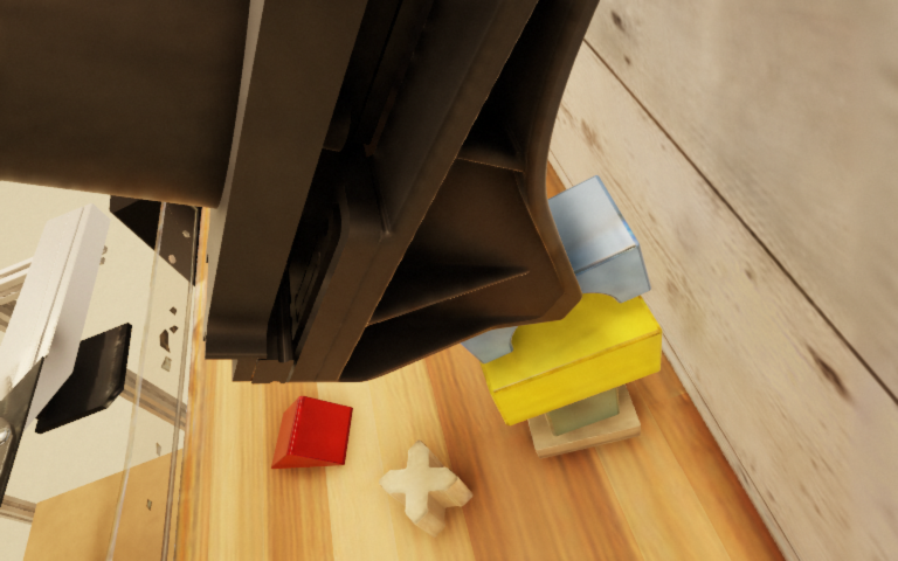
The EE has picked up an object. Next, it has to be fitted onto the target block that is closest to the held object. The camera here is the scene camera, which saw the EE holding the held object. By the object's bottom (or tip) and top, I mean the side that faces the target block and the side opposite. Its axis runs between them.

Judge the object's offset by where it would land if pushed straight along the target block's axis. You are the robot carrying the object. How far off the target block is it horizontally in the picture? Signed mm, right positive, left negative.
-0.8 mm

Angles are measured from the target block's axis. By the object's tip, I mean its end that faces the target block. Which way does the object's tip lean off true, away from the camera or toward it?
Away

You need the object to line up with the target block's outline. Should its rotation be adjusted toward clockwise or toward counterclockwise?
It should be adjusted toward counterclockwise.

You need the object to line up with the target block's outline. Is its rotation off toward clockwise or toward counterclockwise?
It's off toward clockwise.

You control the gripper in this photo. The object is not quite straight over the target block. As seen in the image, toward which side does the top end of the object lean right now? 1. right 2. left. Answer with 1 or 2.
2

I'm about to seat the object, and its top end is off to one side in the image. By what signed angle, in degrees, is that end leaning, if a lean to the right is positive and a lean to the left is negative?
-9°

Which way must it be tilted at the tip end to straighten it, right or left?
left

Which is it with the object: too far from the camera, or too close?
Too far from the camera, 10.1 mm.

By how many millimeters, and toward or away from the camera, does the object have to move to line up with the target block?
10.1 mm toward the camera.
